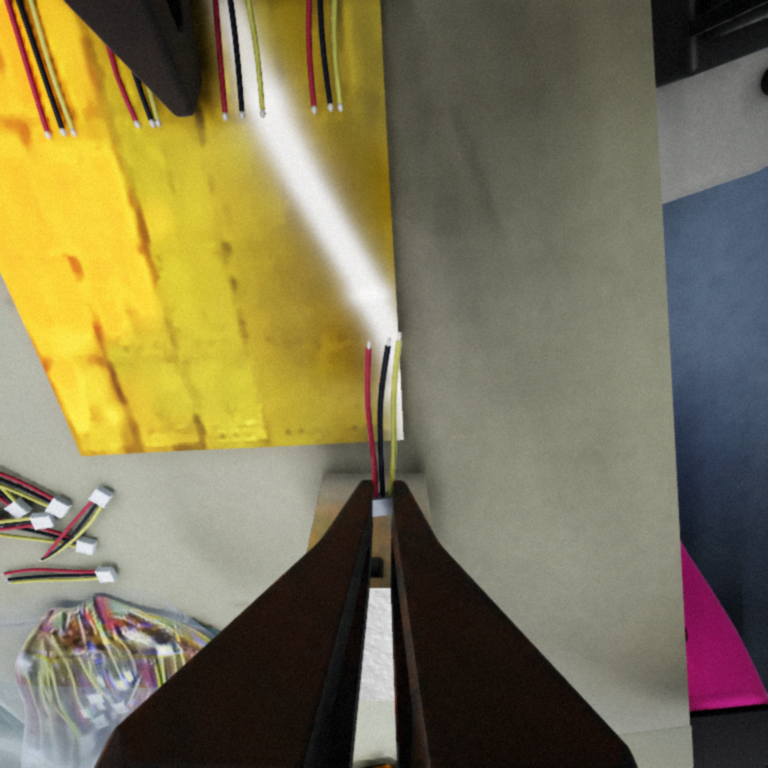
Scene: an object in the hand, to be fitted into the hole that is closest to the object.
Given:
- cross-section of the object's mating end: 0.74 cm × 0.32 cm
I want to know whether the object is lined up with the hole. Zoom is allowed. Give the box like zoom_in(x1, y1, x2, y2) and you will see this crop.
zoom_in(280, 430, 480, 630)
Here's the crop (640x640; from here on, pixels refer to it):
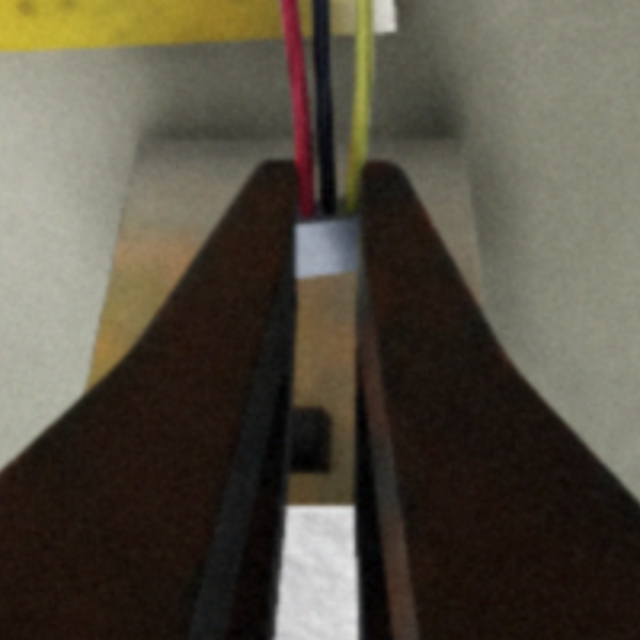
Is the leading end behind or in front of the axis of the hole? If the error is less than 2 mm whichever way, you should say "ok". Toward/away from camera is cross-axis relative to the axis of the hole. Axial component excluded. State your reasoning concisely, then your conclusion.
Leading end at (328, 264), hole at (262, 439)
Gap along the axis ≈ 19.9 mm
Pushed straight in, it lands at (329, 435)
Its miss has a component of 0.9 px away from the viewer
Scale that way ≈ 9.03 px/mm
Offset = 0.9 / 9.03 = 0.1 mm
Answer: ok
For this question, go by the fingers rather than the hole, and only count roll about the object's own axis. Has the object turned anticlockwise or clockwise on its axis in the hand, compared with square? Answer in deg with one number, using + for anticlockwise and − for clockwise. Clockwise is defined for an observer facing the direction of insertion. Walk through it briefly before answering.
Across its leading end, its midline runs from (291, 269) to (364, 260)
Square in the fingers, that would run from (291, 263) to (364, 265)
So it's rolled about 11° anticlockwise
Answer: 11
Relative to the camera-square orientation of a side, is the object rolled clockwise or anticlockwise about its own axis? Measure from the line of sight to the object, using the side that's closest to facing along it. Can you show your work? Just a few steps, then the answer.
Across its leading end, its midline runs from (291, 269) to (364, 260)
Square to the camera, that would run from (291, 264) to (364, 265)
So it's rolled about 10° anticlockwise
Answer: anticlockwise
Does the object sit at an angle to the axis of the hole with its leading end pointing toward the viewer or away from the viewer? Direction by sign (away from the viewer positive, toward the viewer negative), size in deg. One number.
5
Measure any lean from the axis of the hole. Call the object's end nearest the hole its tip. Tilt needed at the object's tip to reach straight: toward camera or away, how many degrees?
Toward, 5°
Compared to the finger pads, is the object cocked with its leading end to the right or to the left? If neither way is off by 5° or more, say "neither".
neither
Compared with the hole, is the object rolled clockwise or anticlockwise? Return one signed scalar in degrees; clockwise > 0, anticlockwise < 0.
-10
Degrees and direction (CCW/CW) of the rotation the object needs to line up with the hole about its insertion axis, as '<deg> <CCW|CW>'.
10 CW
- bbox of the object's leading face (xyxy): [289, 248, 367, 281]
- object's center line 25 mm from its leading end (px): (331, 25)
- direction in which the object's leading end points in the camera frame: [-0.01, 0.87, 0.50]
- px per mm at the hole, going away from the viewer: 9.1
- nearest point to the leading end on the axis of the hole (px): (256, 268)
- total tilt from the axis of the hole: 5°
